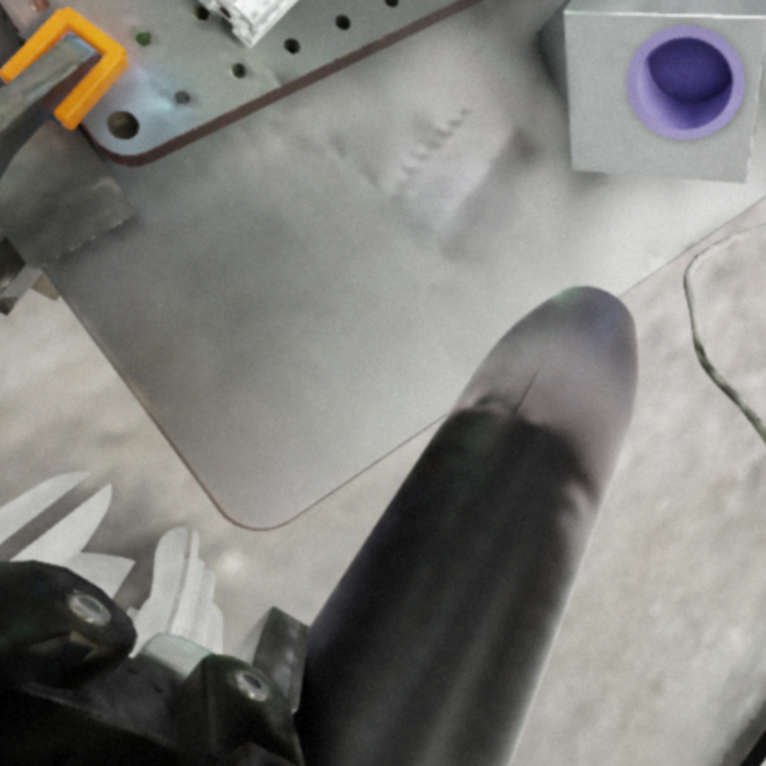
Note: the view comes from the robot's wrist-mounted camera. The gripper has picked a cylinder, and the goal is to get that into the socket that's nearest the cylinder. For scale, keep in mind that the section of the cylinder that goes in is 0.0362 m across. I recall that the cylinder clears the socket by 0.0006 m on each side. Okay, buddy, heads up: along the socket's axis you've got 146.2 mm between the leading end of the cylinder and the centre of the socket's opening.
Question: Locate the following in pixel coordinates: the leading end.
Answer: (591, 322)

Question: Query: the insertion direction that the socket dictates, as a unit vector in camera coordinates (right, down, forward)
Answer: [0.28, -0.70, 0.65]

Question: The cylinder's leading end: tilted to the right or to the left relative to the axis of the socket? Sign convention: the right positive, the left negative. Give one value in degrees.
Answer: 4

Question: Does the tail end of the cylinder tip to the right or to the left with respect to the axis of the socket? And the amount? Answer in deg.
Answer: left, 4°

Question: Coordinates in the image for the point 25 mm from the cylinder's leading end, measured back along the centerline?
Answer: (563, 378)

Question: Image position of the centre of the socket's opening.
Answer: (684, 85)

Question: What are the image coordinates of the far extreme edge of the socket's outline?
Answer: (669, 127)

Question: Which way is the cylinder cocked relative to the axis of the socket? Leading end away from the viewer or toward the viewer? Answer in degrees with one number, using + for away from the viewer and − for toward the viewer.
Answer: 6

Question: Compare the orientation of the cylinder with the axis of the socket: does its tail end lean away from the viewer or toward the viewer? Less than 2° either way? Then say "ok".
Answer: toward

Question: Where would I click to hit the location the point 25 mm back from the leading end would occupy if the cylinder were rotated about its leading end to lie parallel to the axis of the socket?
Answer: (568, 388)
